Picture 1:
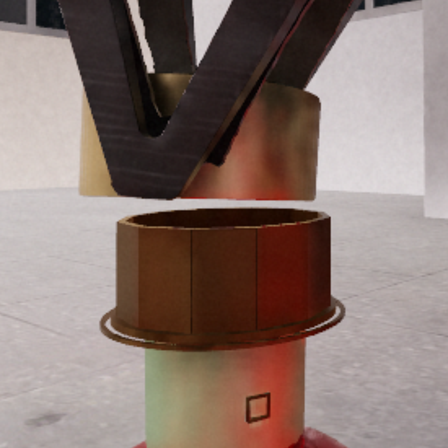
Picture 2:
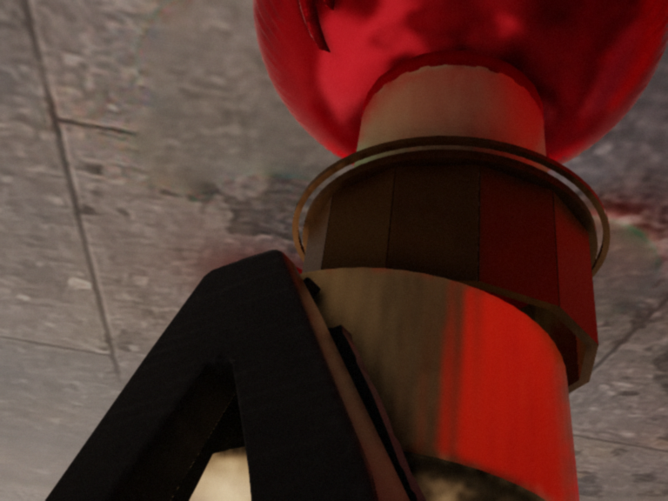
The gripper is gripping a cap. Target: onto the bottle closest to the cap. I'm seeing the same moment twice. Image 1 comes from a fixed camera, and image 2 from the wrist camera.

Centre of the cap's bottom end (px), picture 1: [202, 199]
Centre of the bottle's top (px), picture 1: [227, 215]
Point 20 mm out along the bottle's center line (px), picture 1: [227, 117]
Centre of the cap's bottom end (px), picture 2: [385, 372]
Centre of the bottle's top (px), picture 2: [439, 359]
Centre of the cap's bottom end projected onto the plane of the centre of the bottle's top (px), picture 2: [387, 352]
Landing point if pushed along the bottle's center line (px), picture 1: [202, 214]
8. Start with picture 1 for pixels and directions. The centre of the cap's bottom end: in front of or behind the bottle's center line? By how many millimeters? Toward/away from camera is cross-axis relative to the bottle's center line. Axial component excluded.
5 mm behind
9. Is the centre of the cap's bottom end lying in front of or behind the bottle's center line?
Behind
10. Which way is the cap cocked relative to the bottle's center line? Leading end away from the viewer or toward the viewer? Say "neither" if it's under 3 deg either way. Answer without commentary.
Toward
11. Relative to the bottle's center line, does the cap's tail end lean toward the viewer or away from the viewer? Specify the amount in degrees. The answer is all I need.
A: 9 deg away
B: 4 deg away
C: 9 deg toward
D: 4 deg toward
B
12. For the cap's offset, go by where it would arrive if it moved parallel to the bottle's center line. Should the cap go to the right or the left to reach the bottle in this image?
The right
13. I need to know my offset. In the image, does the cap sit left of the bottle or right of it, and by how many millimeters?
Left of it, 5 mm
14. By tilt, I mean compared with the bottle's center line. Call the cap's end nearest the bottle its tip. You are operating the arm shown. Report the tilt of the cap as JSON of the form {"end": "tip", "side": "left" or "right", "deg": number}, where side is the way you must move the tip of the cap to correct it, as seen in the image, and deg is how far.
{"end": "tip", "side": "right", "deg": 3}
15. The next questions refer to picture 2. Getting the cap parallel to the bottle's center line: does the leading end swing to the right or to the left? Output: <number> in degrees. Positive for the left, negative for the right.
1
